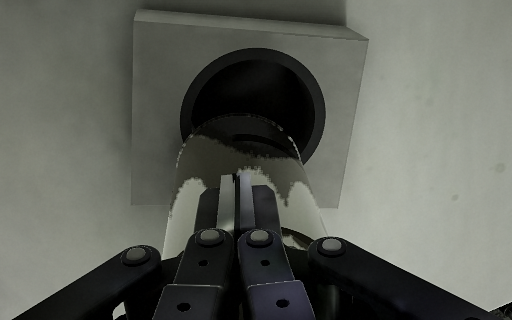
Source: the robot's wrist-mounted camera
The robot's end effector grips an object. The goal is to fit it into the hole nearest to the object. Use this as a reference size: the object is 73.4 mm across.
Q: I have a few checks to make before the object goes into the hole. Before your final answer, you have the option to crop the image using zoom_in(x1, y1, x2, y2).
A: zoom_in(110, 0, 400, 290)
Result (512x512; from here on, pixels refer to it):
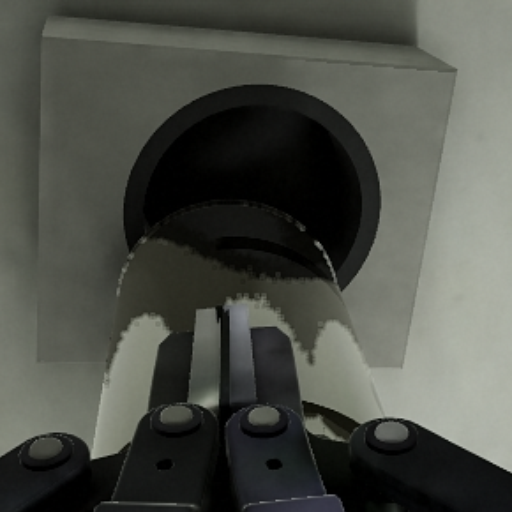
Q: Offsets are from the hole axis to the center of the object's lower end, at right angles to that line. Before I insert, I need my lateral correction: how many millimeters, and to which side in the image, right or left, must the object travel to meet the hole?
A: 19.0 mm, right
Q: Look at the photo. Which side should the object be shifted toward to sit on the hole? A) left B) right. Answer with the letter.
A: B
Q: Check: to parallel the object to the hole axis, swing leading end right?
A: No
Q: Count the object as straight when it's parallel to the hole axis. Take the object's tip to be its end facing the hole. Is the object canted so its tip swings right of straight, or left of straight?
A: Right
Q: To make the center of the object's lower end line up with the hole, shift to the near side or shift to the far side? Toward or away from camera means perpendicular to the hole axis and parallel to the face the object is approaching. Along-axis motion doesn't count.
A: Near side
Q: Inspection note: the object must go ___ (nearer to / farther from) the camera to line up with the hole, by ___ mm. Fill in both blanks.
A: Nearer to, 19.3 mm
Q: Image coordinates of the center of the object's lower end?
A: [228, 304]
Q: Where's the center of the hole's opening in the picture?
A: [254, 214]
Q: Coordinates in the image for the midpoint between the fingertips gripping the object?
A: [229, 348]
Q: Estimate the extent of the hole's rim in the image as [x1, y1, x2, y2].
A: [143, 105, 361, 314]
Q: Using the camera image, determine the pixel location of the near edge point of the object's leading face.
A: [189, 205]
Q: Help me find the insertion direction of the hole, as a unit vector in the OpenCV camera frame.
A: [-0.16, -0.40, 0.90]
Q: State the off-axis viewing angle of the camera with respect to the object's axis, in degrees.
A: 24.6
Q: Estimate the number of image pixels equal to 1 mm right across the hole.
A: 2.9
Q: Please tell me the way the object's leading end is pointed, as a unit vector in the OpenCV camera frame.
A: [-0.07, -0.39, 0.92]
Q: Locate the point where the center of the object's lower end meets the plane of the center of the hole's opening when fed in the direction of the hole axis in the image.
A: [221, 282]
